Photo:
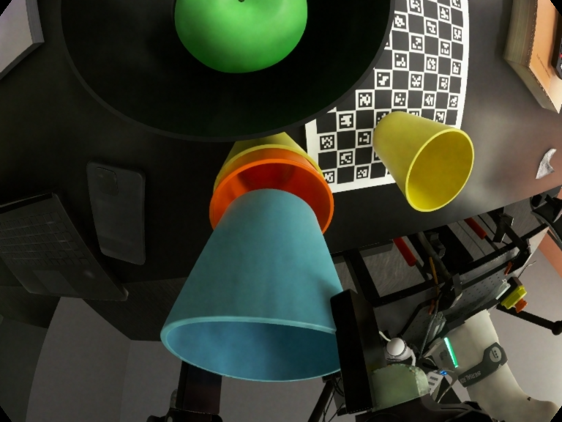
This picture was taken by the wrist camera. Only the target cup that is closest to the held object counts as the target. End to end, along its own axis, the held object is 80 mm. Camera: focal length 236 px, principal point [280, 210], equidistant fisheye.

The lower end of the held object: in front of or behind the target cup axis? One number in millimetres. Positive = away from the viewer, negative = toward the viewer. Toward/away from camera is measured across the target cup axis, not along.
4
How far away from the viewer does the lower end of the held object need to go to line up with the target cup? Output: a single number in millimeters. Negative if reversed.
-4
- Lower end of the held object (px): [269, 228]
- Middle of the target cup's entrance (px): [272, 217]
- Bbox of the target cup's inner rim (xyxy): [213, 164, 329, 257]
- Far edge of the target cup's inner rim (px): [278, 256]
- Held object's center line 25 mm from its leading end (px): [267, 259]
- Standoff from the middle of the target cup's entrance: 6 mm
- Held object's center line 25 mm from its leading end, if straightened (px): [274, 259]
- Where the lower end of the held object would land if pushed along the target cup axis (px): [268, 222]
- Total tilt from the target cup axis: 8°
